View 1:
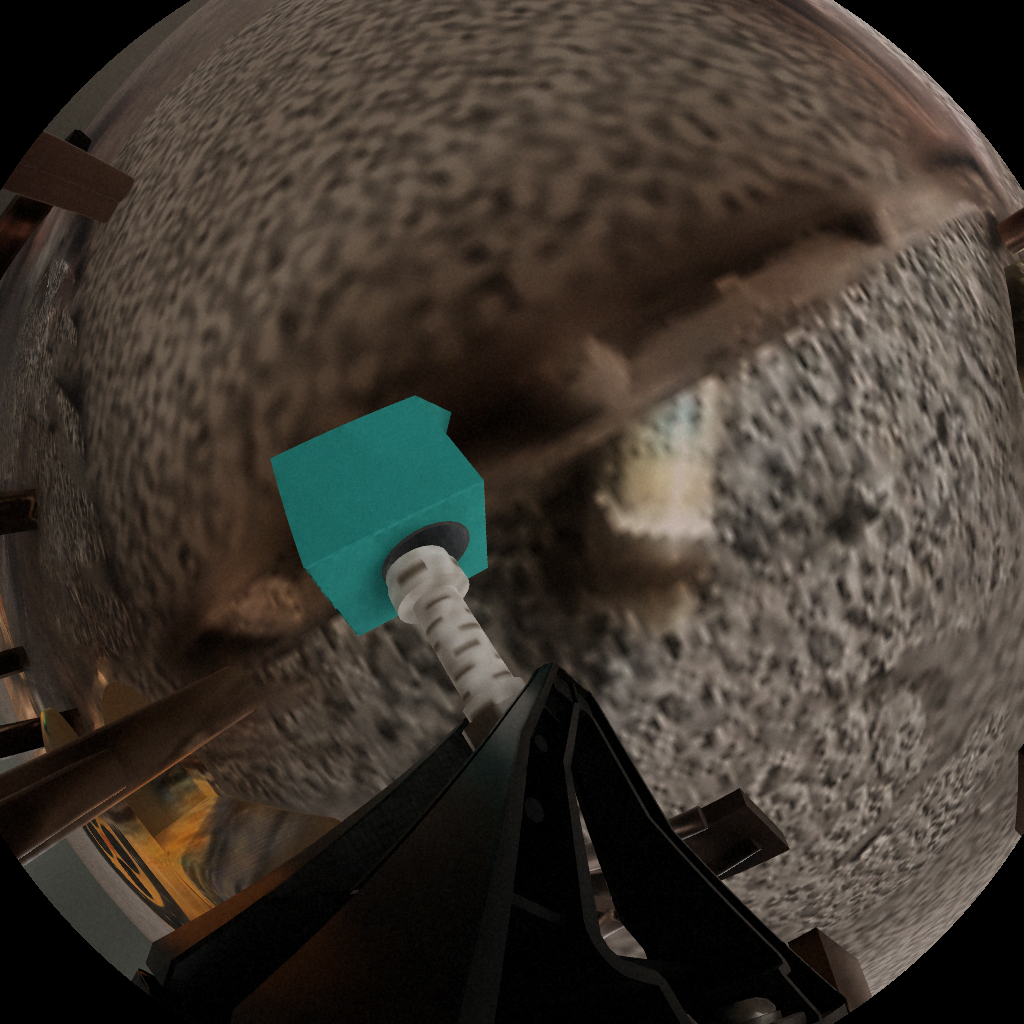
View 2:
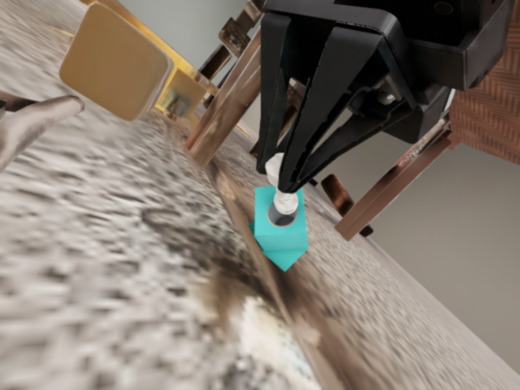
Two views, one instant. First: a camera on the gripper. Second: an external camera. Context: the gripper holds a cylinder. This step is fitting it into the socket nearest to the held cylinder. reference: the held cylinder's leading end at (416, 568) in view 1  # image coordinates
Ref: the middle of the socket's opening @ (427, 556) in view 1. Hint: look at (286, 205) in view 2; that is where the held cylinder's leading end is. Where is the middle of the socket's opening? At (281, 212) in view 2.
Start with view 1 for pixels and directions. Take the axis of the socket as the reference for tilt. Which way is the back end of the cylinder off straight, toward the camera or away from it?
Toward the camera, by 3°.

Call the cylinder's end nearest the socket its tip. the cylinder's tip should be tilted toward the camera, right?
yes

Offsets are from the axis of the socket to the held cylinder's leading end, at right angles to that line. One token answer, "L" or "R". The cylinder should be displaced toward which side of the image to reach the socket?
R

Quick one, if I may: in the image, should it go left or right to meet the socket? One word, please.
right

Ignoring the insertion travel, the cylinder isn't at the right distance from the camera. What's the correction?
Move it farther from the camera.

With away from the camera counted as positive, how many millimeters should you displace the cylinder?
5.1 mm
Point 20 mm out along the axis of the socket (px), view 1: (465, 617)
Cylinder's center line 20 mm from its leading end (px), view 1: (454, 634)
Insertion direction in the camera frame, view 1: [-0.55, -0.68, 0.49]
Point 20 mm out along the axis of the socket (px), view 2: (278, 201)
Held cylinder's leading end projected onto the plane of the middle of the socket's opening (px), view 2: (287, 207)
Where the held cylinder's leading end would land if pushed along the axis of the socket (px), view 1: (409, 555)

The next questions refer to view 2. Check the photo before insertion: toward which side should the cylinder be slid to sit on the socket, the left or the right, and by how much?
The left, 5.3 mm

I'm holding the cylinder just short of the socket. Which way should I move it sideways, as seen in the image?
Left.

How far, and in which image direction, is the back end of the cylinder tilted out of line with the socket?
3° to the right

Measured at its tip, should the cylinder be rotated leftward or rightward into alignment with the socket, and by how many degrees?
Rightward, 3°
